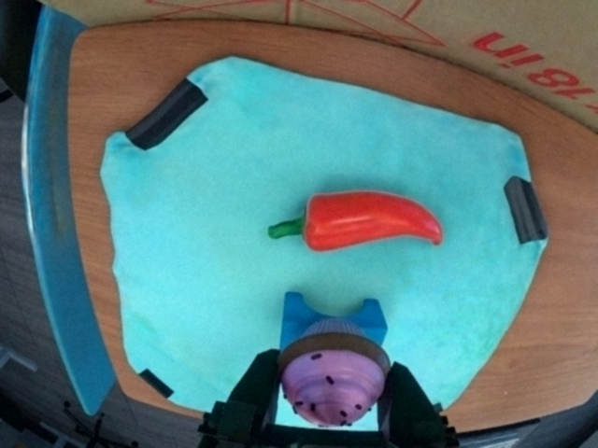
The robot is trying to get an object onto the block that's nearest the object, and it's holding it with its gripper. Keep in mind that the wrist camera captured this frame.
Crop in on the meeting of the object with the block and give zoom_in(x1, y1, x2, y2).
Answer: zoom_in(210, 228, 430, 448)
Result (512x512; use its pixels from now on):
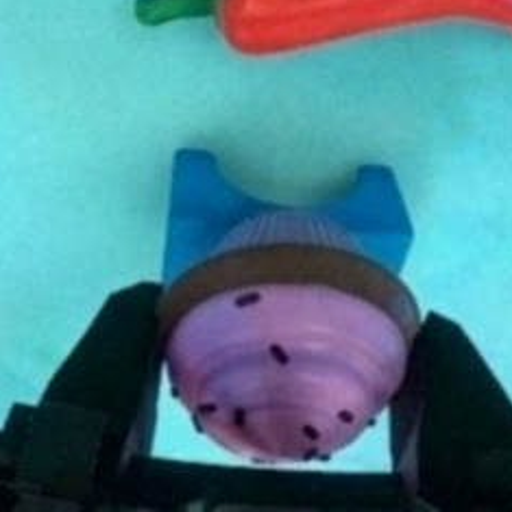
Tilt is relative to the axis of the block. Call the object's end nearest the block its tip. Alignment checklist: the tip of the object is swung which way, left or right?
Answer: right
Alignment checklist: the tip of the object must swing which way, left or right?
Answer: left
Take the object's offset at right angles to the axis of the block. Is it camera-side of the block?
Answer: Yes.
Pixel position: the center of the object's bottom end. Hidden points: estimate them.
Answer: (289, 258)
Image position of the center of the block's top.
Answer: (287, 274)
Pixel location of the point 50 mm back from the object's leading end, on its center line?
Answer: (282, 454)
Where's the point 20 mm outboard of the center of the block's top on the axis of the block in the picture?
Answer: (291, 336)
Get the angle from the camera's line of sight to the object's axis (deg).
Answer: 44°
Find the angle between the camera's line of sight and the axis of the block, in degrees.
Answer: 45°
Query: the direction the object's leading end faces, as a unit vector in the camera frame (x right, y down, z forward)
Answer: [0.11, -0.38, 0.92]
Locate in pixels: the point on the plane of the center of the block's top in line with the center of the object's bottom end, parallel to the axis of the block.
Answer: (286, 229)
